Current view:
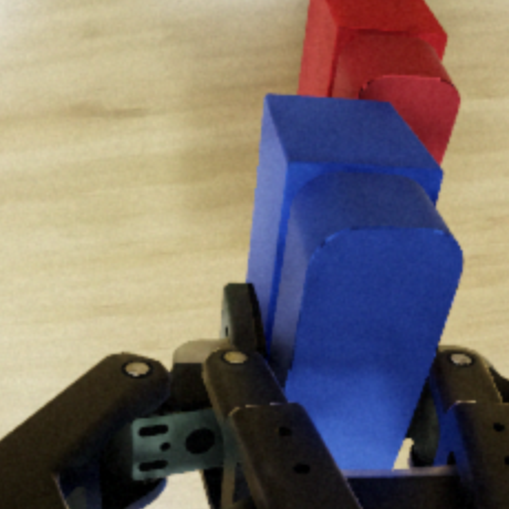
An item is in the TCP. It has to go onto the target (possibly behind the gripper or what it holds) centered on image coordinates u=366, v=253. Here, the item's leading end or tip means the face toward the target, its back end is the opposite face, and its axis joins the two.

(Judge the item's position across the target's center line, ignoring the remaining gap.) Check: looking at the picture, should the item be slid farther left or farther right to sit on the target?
Farther right
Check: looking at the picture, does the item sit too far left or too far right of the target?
Too far left
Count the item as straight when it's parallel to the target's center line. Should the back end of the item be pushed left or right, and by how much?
Left, 4.1°
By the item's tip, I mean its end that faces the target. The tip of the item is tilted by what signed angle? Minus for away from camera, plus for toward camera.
-14.0°
